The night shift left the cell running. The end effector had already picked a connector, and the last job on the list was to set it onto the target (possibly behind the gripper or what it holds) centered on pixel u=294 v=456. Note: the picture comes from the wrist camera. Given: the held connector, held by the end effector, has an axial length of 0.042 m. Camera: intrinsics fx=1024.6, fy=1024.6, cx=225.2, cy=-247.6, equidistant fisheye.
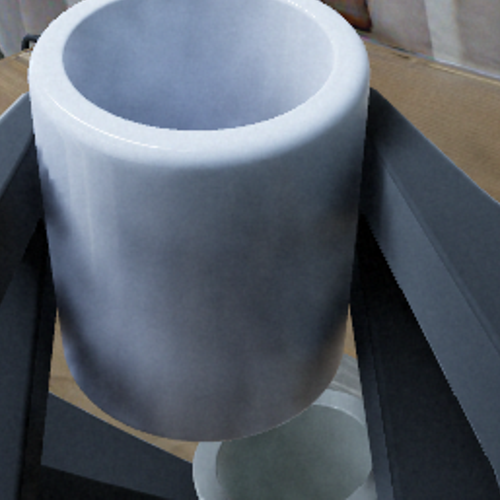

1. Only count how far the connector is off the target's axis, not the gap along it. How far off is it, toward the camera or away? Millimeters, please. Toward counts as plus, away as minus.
-5 mm

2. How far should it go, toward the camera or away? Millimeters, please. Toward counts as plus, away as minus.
+5 mm

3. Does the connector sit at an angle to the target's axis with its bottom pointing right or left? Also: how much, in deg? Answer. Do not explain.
left, 8°

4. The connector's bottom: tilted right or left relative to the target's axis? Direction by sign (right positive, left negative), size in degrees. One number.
-8

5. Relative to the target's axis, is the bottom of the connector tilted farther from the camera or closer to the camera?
farther

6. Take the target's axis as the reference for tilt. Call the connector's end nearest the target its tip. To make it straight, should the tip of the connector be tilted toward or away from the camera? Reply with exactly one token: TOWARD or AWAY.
TOWARD
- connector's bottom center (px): (203,337)
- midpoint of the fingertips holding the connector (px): (200,130)
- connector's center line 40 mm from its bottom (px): (199,68)
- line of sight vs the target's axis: 41°
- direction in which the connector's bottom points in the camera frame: [0.00, 0.96, 0.27]
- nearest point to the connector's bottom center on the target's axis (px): (275,354)
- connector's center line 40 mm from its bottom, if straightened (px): (140,49)
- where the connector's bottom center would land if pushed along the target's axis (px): (227,438)
